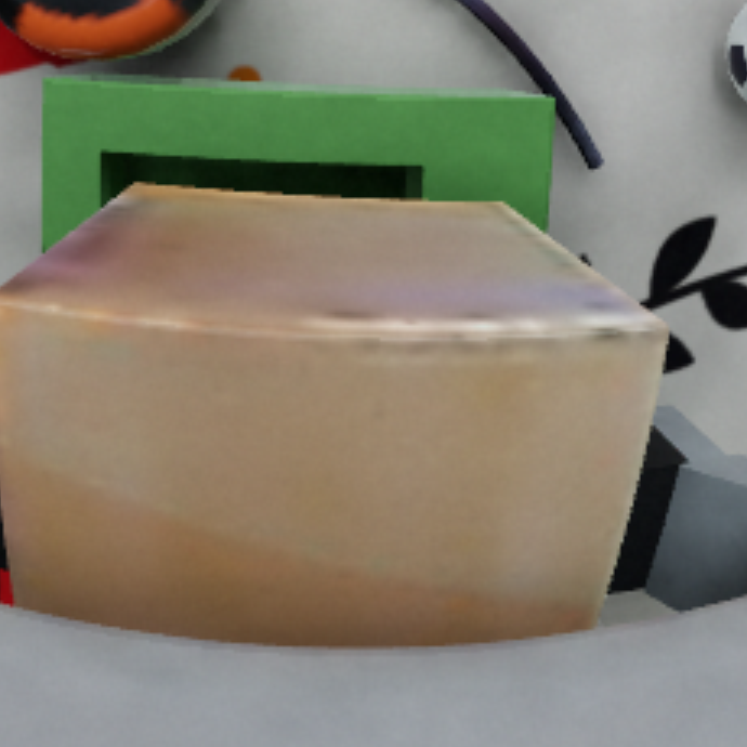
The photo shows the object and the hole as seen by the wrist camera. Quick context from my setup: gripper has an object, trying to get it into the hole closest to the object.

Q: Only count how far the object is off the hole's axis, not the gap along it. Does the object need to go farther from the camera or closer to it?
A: Farther from the camera, by 1.1 mm.
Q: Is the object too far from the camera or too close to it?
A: Too close to the camera, by 1.1 mm.
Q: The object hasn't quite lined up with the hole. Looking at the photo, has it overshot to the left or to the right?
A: It has overshot to the right.
